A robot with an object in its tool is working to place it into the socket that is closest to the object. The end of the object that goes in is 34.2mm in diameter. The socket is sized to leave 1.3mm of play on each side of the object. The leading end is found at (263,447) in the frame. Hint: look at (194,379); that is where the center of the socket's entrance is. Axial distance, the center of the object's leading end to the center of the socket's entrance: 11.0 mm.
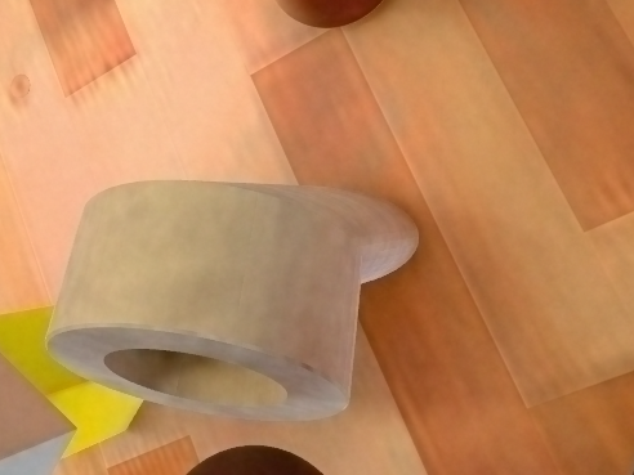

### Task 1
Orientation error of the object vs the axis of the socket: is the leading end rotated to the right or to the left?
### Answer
Left
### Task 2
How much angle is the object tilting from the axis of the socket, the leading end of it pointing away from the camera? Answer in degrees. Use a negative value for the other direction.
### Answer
1
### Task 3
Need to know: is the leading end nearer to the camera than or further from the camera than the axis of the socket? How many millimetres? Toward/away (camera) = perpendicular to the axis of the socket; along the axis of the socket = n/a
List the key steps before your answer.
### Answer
Leading end at (263,447), socket at (194,379)
Gap along the axis ≈ 11.0 mm
Pushed straight in, it lands at (271,387)
Its miss has a component of 7.0 px nearer to the camera
Scale that way ≈ 1.26 px/mm
Offset = 7.0 / 1.26 = 5.6 mm
=> Nearer, 5.6 mm
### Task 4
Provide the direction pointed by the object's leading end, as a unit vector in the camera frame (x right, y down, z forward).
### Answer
[0.10, -0.84, 0.54]
